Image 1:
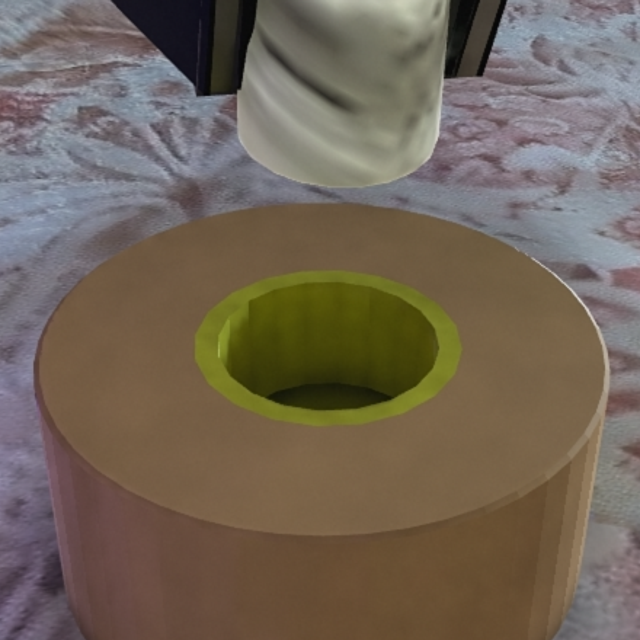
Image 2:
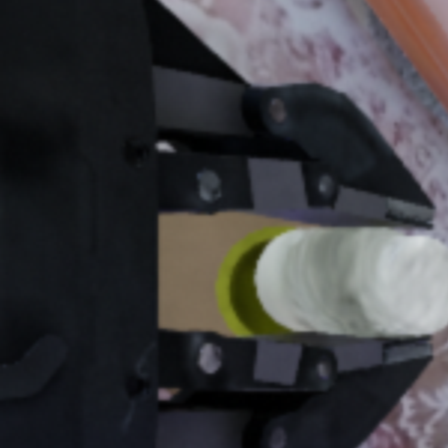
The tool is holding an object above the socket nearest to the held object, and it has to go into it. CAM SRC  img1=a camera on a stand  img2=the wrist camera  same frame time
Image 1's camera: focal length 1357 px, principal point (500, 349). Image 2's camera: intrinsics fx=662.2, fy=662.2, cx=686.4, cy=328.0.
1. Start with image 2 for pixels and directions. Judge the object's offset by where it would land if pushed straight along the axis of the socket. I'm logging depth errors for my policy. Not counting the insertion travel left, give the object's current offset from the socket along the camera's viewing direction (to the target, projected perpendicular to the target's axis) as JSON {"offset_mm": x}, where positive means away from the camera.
{"offset_mm": -9.4}
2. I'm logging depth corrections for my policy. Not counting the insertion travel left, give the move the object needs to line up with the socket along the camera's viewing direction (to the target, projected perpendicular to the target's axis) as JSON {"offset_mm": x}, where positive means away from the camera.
{"offset_mm": 9.4}
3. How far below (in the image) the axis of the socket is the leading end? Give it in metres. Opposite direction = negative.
-0.0030
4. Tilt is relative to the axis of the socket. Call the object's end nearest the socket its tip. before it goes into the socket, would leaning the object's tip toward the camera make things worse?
yes
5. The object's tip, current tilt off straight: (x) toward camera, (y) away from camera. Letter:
x
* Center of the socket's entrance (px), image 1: (329, 342)
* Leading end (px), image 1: (338, 141)
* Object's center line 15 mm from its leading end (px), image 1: (341, 34)
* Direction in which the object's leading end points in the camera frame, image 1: [-0.10, 0.79, 0.61]
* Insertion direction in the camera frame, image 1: [-0.08, 0.81, 0.58]
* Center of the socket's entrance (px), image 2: (286, 290)
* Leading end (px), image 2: (305, 280)
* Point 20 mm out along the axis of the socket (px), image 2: (328, 293)
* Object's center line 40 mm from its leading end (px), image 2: (416, 285)
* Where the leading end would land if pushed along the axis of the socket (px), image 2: (251, 276)
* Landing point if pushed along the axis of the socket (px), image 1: (336, 301)
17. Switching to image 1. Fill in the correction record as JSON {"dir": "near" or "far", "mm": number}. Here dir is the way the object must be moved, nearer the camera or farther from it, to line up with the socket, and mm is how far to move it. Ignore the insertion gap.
{"dir": "near", "mm": 9.8}
